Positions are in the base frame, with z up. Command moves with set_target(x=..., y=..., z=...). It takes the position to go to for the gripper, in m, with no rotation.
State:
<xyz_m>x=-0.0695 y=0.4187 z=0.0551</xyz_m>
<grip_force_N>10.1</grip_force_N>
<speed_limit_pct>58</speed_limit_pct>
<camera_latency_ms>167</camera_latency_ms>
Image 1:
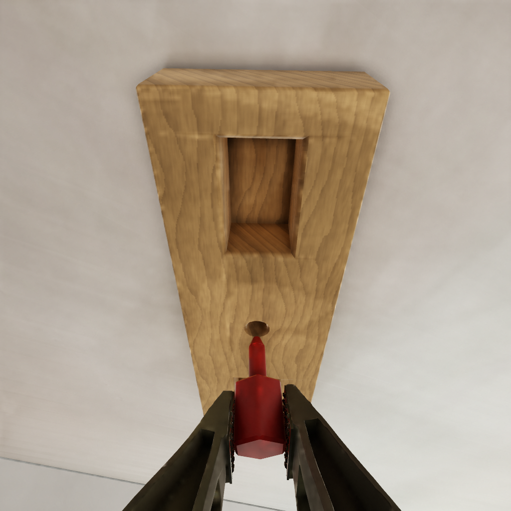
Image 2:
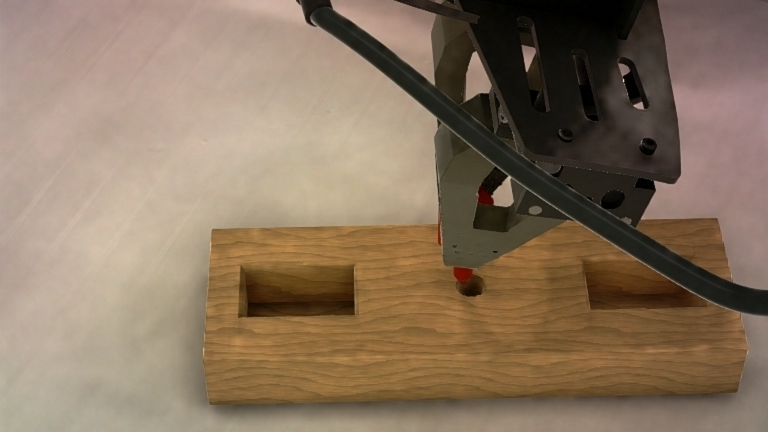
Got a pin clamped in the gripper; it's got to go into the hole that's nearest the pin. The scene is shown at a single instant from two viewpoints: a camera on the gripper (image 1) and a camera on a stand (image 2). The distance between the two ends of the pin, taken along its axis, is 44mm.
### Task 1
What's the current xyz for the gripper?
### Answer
x=-0.0695 y=0.4187 z=0.0551
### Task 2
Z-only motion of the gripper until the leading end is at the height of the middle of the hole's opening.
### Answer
set_target(x=-0.0695, y=0.4187, z=0.0527)
